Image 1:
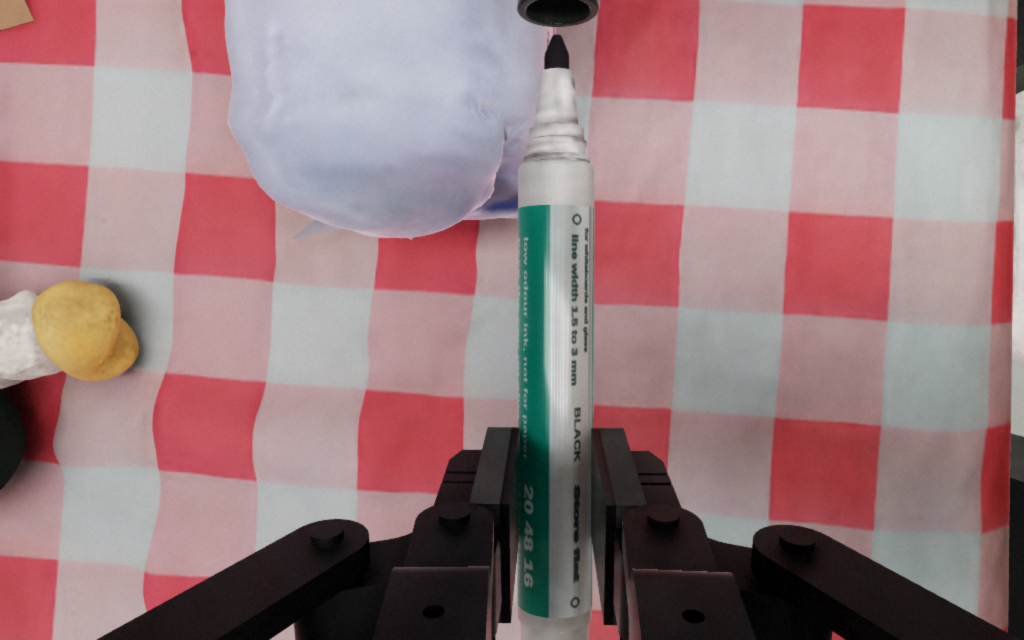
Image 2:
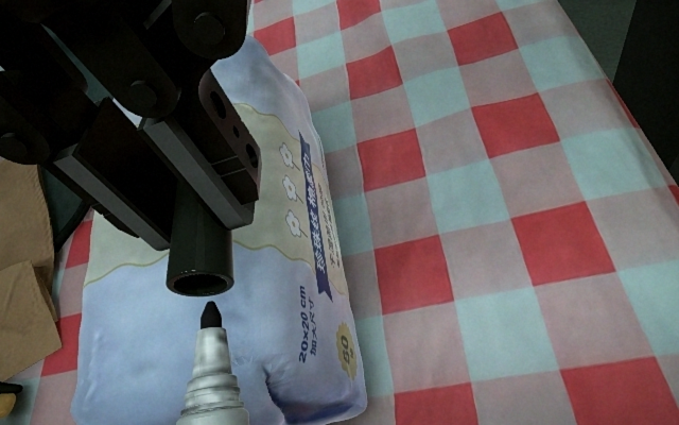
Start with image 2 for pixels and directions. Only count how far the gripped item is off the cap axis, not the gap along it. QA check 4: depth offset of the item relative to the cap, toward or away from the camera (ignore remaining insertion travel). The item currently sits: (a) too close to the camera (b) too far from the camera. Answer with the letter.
b

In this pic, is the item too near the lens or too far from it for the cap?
Too far

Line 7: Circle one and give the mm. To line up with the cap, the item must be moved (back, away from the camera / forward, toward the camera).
Forward, toward the camera, 4 mm

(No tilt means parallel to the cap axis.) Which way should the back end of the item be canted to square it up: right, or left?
It should be canted left.

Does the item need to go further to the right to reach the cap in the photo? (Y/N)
N

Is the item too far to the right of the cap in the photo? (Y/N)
Y
